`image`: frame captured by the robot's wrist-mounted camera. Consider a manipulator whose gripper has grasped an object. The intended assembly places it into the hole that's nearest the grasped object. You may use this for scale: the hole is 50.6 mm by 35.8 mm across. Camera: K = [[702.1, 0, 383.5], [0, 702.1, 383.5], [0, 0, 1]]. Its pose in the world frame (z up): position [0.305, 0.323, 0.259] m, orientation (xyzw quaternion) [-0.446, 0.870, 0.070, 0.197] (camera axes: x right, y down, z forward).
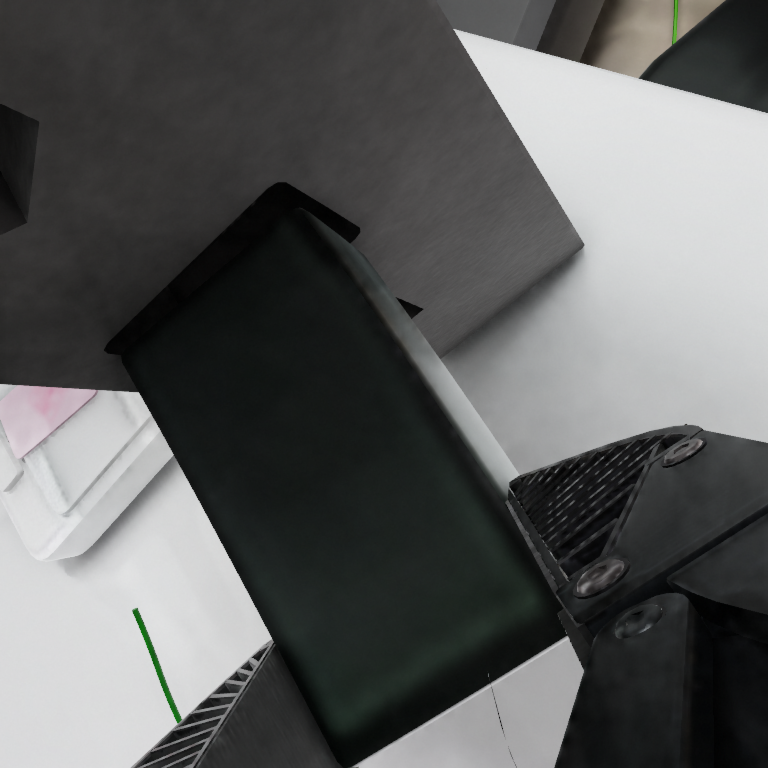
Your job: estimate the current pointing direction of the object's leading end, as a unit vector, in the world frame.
[1.00, 0.00, 0.01]
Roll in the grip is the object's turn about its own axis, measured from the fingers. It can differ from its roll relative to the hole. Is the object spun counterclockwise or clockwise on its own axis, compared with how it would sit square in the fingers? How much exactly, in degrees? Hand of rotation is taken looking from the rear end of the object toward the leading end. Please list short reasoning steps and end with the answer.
Across its leading end, its midline runs from [166, 363] to [329, 226]
Square in the fingers, that would run from [157, 360] to [335, 232]
So it's rolled about 8° counterclockwise
=> Counterclockwise, 8 deg
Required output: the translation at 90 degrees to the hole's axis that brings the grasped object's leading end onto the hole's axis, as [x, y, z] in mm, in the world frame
[0.0, -1.3, 2.7]
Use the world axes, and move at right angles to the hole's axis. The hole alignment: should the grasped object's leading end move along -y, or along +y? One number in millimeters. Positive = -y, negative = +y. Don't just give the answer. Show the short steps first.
Move right ≈ 0.1 mm, along [0.00, -0.91, -0.41]
Move farther from the camera ≈ -3.0 mm, along [0.00, 0.41, -0.91]
y: 0.1 × -0.91 + -3.0 × 0.41 = -1.3 mm
=> 1.3
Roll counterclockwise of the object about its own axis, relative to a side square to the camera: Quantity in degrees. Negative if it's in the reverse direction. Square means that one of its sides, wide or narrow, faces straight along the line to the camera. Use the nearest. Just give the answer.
19
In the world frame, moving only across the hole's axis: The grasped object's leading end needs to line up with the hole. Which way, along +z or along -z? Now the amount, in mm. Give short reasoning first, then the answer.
Move right ≈ 0.1 mm, along [0.00, -0.91, -0.41]
Move farther from the camera ≈ -3.0 mm, along [0.00, 0.41, -0.91]
z: 0.1 × -0.41 + -3.0 × -0.91 = 2.7 mm
=> +z, 2.7 mm
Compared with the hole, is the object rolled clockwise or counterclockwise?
Clockwise
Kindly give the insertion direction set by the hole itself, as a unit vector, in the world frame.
[1.00, 0.00, 0.00]
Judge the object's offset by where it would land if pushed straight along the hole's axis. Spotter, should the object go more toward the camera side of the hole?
Yes
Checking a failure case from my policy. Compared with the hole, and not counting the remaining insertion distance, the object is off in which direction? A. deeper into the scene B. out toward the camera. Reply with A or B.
A
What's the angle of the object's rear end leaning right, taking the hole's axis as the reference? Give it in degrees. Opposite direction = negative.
0
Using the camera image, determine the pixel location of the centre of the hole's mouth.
[239, 287]
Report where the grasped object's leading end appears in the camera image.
[245, 297]
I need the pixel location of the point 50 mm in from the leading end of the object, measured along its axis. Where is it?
[368, 495]
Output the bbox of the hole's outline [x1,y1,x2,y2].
[97, 177, 365, 366]
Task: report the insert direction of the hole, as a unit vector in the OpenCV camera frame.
[-0.53, -0.80, 0.28]
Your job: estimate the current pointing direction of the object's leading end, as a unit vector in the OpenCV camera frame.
[-0.53, -0.80, 0.28]
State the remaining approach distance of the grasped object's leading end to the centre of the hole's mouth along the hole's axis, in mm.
1.1 mm
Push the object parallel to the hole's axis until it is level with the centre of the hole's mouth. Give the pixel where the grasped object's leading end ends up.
[243, 293]
